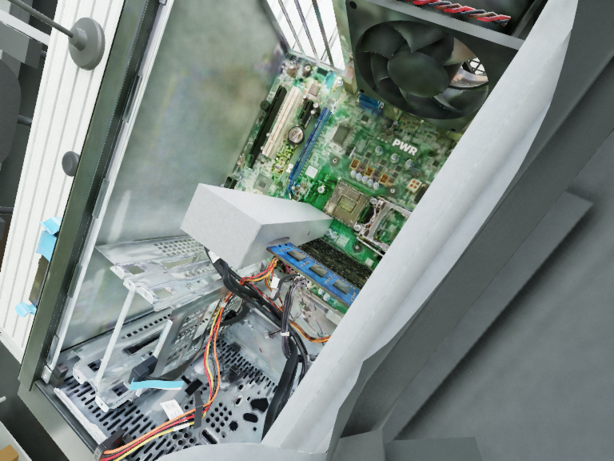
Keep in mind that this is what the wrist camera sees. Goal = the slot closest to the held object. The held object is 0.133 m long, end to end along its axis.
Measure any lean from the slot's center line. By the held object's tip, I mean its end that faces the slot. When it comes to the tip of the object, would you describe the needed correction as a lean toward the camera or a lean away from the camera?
Toward
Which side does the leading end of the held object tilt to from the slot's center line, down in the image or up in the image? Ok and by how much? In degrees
Up, 1°
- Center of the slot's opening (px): (279, 241)
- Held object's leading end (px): (279, 245)
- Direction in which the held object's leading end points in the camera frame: [-0.81, -0.52, 0.27]
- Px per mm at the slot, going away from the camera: 0.5
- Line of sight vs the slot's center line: 73°
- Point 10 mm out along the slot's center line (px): (293, 250)
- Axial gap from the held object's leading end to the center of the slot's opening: 1 mm
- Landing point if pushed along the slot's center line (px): (277, 244)
